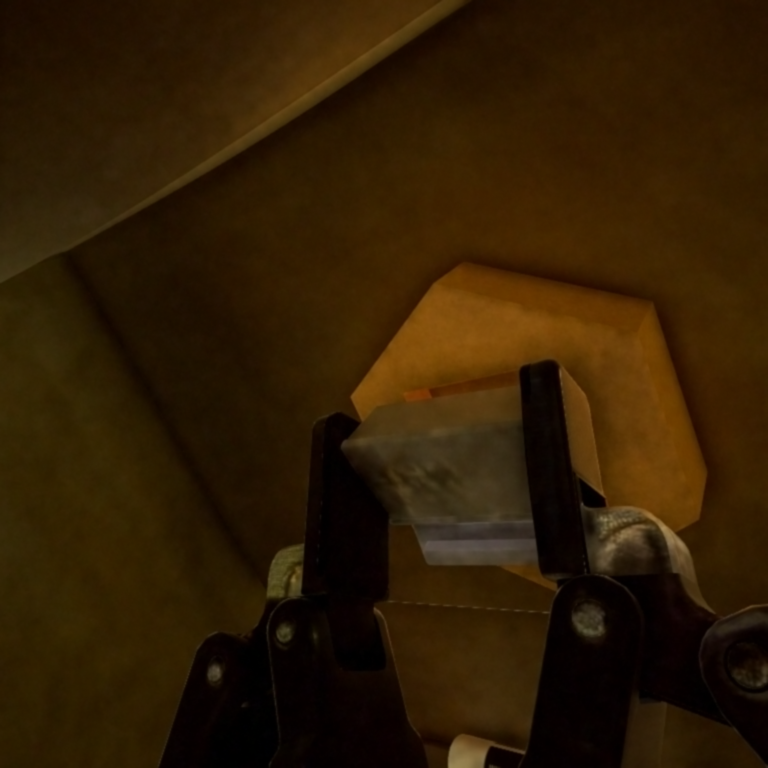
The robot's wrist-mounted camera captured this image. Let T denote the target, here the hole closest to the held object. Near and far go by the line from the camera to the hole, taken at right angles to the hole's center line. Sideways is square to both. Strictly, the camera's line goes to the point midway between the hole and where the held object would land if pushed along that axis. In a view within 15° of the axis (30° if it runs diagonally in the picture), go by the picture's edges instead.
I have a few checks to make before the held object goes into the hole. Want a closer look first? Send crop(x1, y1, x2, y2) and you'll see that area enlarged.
crop(280, 200, 680, 600)
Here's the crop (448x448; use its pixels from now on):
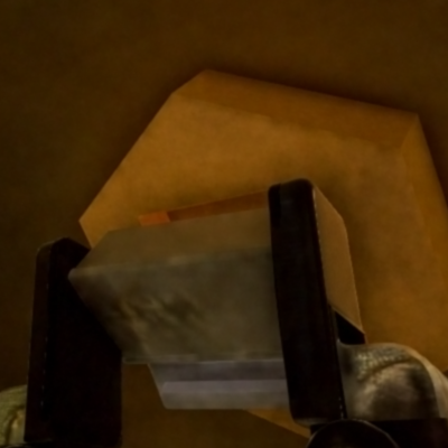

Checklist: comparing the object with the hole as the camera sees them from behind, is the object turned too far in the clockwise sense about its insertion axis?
Yes

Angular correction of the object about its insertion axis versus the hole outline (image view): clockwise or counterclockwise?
counterclockwise

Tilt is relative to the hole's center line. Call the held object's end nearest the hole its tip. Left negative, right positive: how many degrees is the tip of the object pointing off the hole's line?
-6°

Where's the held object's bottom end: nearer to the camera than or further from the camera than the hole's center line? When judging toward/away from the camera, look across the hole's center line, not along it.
Nearer

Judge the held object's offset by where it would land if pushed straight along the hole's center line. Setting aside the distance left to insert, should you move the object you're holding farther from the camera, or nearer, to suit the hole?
Farther

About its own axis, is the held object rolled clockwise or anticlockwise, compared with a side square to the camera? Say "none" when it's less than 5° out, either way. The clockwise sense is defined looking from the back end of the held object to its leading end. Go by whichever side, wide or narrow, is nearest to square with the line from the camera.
Anticlockwise

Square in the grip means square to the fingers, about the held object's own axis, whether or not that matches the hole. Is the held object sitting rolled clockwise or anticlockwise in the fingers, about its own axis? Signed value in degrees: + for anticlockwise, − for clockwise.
-6

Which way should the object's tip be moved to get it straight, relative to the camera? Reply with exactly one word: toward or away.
toward

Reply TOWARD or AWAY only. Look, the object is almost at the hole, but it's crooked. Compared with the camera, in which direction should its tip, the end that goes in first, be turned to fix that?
TOWARD

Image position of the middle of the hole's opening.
[248, 281]

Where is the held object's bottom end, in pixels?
[227, 305]

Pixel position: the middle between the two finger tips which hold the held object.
[182, 224]

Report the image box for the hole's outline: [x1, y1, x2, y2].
[137, 179, 373, 361]

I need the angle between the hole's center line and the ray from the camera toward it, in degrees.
39°

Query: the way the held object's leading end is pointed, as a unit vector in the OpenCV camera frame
[0.39, -0.43, 0.82]

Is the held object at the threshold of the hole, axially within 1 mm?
No

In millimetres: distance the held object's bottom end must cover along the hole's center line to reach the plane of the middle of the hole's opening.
17 mm

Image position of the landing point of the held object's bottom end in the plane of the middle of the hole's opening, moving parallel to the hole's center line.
[255, 264]
